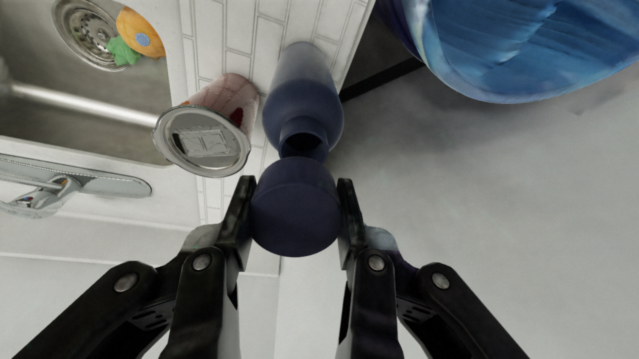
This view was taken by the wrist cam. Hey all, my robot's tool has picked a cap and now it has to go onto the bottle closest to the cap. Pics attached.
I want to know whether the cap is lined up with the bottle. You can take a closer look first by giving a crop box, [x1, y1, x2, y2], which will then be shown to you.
[190, 100, 370, 280]
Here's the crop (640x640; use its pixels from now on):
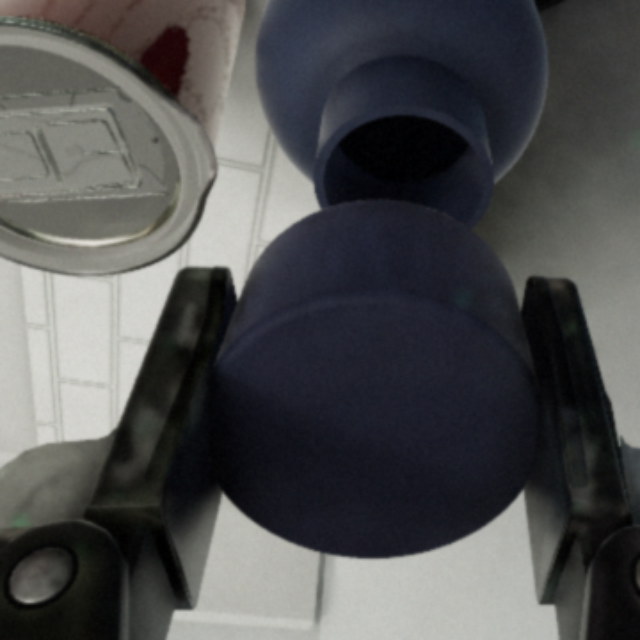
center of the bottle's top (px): (404,186)
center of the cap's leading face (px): (381,324)
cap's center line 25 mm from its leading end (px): (375,430)
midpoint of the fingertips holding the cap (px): (382,311)
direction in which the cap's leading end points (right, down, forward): [-0.06, -0.49, 0.87]
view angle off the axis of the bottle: 35°
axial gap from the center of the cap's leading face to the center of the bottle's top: 44.4 mm
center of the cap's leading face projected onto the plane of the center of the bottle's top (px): (385,165)

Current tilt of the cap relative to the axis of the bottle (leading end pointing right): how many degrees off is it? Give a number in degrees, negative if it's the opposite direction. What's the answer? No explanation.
1

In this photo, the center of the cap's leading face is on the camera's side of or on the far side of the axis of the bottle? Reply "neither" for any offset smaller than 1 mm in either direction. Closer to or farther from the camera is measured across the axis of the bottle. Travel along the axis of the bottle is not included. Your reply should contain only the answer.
camera's side

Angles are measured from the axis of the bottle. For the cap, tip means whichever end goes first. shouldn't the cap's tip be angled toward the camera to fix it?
yes

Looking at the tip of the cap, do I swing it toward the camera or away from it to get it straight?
Toward
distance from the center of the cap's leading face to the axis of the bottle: 6.3 mm
